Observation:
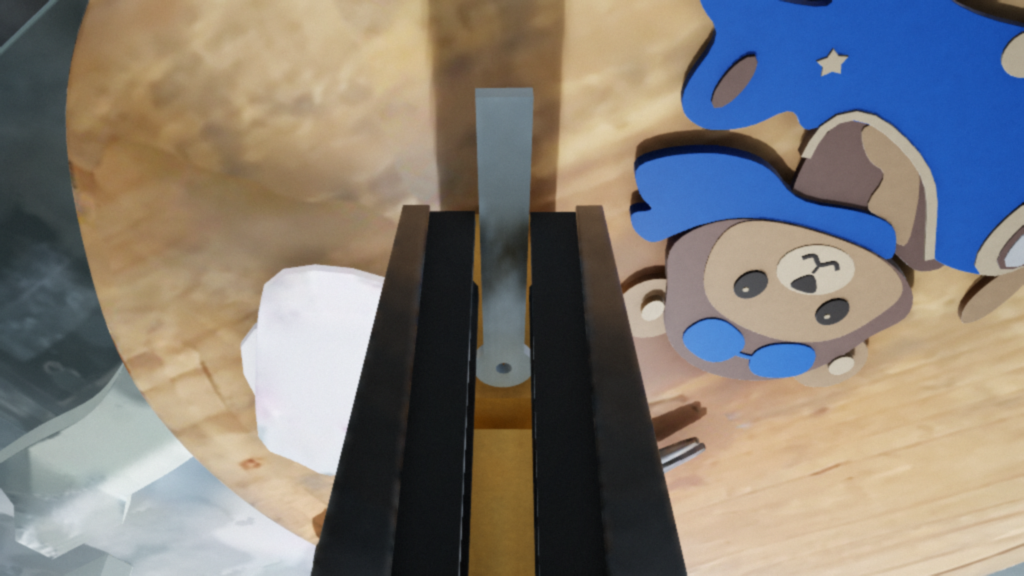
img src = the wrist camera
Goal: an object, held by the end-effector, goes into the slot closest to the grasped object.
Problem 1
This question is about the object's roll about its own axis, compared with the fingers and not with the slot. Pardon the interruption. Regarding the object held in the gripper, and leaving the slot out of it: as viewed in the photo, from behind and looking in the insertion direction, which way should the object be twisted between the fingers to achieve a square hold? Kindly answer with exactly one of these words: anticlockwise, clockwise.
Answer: clockwise

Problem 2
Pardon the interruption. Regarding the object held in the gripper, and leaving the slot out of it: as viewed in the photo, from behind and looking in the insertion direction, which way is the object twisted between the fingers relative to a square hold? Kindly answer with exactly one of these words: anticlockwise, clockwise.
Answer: anticlockwise

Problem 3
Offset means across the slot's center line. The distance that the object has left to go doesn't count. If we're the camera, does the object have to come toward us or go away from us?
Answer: toward us

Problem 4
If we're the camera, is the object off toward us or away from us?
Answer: away from us

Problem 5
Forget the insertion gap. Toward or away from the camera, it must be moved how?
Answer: Toward the camera
